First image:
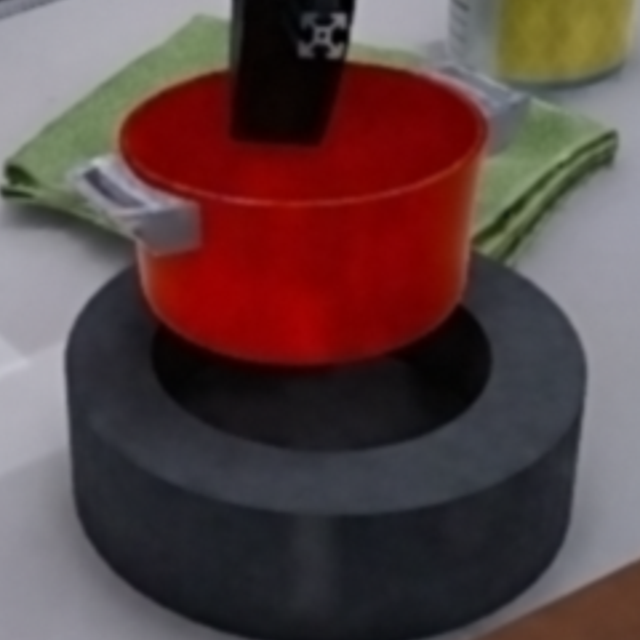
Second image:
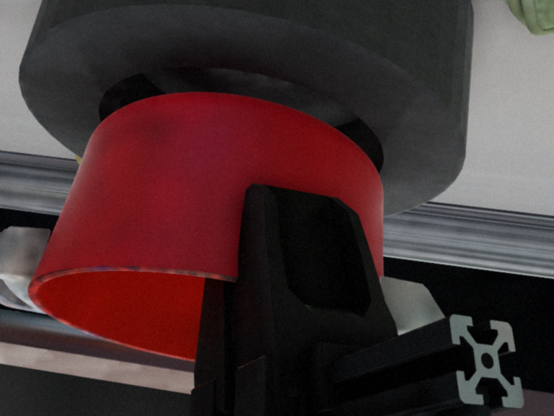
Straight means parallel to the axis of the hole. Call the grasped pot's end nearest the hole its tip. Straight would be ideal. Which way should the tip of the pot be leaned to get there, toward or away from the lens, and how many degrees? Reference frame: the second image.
Toward the lens, 4°

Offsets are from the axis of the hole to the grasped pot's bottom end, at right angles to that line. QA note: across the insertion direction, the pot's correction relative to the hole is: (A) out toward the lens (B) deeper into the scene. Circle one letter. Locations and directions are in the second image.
B

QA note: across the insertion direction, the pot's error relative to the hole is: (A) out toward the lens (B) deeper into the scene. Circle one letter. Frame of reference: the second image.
A

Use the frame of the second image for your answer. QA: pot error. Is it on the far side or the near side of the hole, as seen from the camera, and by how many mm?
Near side, 10.4 mm
